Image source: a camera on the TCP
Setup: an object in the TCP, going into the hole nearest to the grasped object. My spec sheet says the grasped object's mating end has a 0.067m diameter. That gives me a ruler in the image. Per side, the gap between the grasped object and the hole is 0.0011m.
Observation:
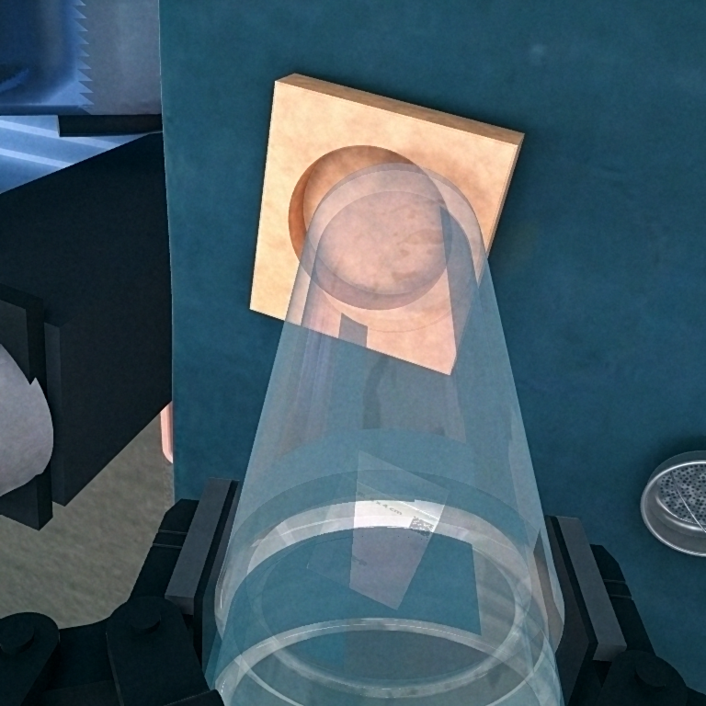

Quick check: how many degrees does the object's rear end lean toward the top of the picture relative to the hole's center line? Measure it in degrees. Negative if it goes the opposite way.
-4
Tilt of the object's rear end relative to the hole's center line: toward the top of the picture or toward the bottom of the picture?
Down
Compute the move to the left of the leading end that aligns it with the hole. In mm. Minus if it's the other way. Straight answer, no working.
14
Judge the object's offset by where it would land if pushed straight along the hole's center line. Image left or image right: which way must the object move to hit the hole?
Image left
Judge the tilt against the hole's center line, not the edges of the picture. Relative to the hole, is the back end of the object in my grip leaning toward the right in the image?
Yes
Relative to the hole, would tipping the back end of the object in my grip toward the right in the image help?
No
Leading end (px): [393, 245]
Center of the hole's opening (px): [367, 232]
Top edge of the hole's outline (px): [368, 145]
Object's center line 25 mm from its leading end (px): [393, 275]
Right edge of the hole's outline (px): [451, 242]
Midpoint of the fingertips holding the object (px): [388, 529]
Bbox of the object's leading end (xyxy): [308, 161, 480, 319]
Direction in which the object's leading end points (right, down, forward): [0.05, -0.55, 0.83]
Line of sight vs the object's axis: 25 degrees
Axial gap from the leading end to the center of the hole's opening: 11 mm
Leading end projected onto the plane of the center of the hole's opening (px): [401, 235]
